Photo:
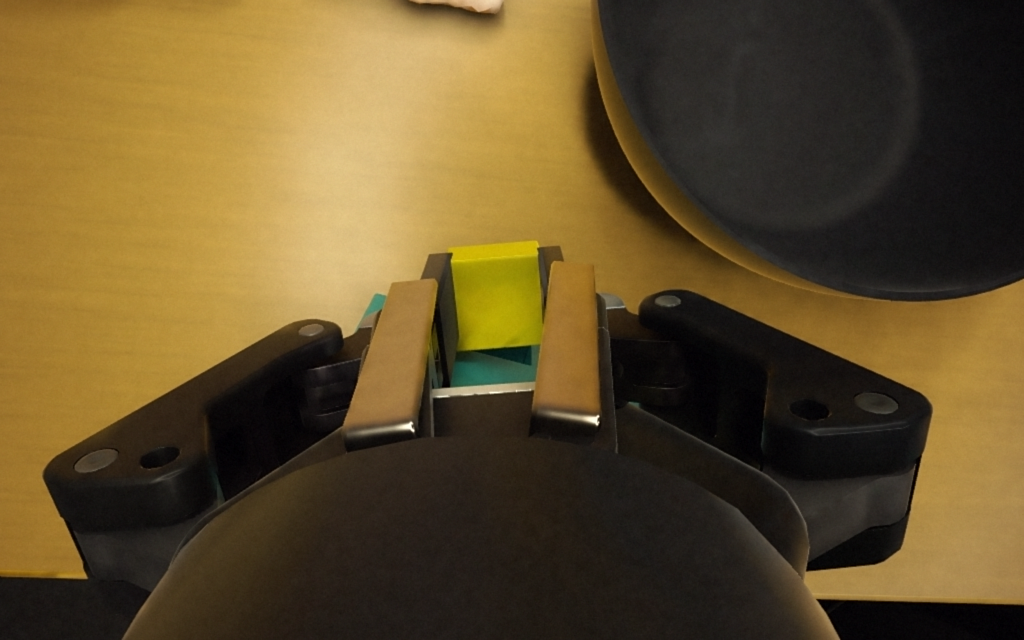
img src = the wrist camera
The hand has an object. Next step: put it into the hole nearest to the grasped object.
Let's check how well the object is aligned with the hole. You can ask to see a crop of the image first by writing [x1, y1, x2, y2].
[360, 240, 580, 460]
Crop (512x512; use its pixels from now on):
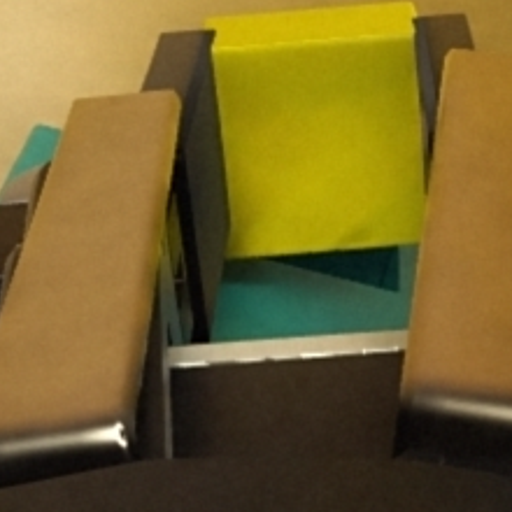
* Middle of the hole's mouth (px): (295, 234)
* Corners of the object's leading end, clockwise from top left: (226, 215), (426, 198), (434, 244), (219, 261)
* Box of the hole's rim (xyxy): [182, 179, 399, 293]
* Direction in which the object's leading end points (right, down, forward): [0.08, 0.93, 0.35]
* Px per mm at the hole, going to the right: 7.6
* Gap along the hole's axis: 7 mm
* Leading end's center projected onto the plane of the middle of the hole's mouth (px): (311, 280)
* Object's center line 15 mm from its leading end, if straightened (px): (359, 120)
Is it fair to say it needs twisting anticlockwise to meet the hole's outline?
No
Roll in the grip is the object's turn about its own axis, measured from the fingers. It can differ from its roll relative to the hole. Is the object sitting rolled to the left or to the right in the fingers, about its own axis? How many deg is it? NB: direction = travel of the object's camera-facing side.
0.7° right
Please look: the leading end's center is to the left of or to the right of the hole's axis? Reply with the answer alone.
Right
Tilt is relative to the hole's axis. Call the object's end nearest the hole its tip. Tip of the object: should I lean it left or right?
Left.
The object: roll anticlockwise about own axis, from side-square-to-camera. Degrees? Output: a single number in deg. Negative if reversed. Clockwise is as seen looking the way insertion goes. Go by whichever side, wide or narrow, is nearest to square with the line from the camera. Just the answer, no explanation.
-1.7
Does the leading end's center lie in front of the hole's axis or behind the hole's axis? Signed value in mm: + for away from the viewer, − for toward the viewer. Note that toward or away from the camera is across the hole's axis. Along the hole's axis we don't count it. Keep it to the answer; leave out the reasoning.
-11
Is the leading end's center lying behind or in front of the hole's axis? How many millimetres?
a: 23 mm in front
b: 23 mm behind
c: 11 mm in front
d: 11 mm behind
c
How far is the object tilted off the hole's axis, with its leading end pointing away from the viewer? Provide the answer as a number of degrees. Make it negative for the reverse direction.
-2.4
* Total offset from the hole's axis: 12 mm
